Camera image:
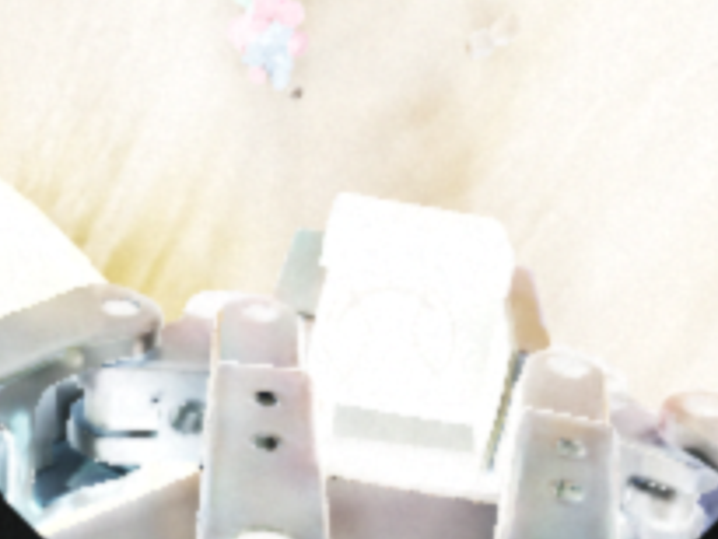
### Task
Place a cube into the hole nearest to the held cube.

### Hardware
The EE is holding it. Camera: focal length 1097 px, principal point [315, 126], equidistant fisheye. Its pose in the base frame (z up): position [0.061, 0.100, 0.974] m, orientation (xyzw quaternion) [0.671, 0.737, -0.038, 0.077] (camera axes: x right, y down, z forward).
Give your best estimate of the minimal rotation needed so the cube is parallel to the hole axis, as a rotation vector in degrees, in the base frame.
[0, -3, 5]
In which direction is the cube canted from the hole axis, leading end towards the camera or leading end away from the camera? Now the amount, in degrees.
3° away
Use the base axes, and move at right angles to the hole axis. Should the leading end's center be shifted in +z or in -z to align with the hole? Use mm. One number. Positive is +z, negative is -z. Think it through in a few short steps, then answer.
Move right ≈ 4.6 mm, along [0.00, 1.00, -0.06]
Move away from the camera ≈ 6.7 mm, along [0.00, -0.06, -1.00]
z: 4.6 × -0.06 + 6.7 × -1.0 = -7.0 mm
Answer: -7.0
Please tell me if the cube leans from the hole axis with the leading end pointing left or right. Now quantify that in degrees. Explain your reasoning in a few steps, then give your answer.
Leading end at [389, 383]
20 mm back along its center line: [410, 276]
If it were straight, that would be at [401, 273]
The difference has a component of 9.2 px right
At about 5.8 px/mm, that's 9.2 / 5.8 = 1.6 mm
Its rear end leans asin(1.6 / 20) = 5° that way, so its leading end points left
Answer: 5° left
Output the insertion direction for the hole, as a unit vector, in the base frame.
[1.00, 0.00, 0.00]
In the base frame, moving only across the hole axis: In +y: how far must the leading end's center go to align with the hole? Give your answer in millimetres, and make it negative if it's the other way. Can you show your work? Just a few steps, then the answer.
Move right ≈ 4.6 mm, along [0.00, 1.00, -0.06]
Move away from the camera ≈ 6.7 mm, along [0.00, -0.06, -1.00]
y: 4.6 × 1.0 + 6.7 × -0.06 = 4.2 mm
Answer: 4.2
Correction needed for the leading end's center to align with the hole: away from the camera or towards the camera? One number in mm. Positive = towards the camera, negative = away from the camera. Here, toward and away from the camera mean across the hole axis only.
-6.7
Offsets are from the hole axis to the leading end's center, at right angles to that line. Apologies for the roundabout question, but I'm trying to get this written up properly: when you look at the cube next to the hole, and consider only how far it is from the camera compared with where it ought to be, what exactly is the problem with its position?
It's too close to the camera
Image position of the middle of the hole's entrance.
[412, 416]
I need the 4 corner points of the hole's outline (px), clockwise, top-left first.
[336, 381], [500, 400], [501, 456], [309, 433]
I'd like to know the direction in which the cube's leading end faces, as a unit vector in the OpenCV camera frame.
[-0.16, 0.98, 0.12]
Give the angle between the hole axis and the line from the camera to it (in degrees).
72
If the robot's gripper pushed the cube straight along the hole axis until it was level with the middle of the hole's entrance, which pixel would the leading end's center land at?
[385, 425]
